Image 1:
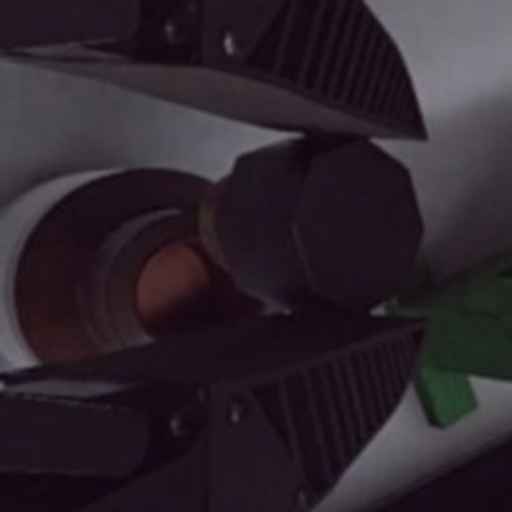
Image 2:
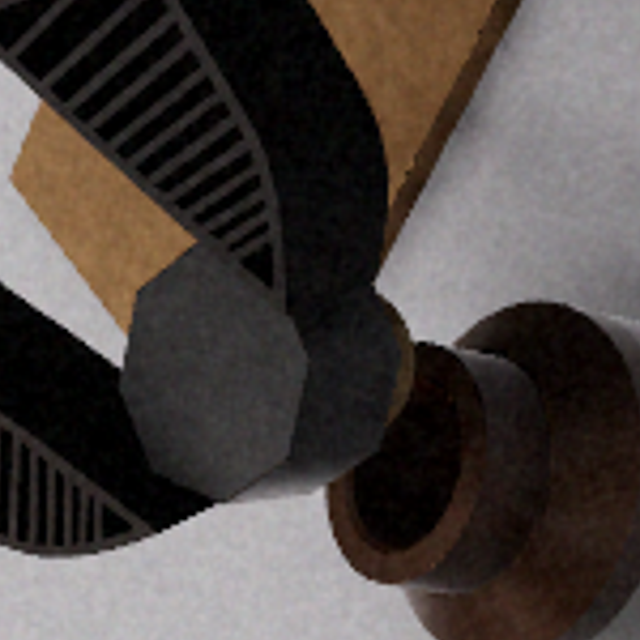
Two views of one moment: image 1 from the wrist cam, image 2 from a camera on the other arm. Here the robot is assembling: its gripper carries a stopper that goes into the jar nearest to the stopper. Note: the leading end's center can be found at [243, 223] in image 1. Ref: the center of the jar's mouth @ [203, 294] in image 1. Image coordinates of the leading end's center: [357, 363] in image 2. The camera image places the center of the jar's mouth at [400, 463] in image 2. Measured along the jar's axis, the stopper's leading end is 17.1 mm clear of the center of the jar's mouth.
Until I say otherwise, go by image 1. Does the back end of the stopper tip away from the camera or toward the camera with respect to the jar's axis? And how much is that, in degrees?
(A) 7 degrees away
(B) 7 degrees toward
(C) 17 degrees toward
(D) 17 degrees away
D
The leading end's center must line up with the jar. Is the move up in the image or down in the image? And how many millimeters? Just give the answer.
Down, 14.3 mm
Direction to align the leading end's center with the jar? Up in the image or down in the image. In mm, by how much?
Down, 14.3 mm
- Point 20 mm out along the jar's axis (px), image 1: [250, 299]
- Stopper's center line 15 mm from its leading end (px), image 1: [304, 225]
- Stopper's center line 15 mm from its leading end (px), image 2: [283, 368]
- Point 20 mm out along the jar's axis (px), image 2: [286, 443]
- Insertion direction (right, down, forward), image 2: [0.86, 0.06, 0.51]
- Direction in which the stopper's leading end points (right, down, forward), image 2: [0.73, -0.17, 0.66]
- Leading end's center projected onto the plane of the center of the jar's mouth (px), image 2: [455, 383]
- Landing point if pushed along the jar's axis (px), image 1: [203, 223]
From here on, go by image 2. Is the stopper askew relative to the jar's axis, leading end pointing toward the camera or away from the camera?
Away
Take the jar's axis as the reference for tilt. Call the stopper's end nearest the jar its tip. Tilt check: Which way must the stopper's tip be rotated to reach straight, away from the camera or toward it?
The tip must be rotated 14° toward the camera.
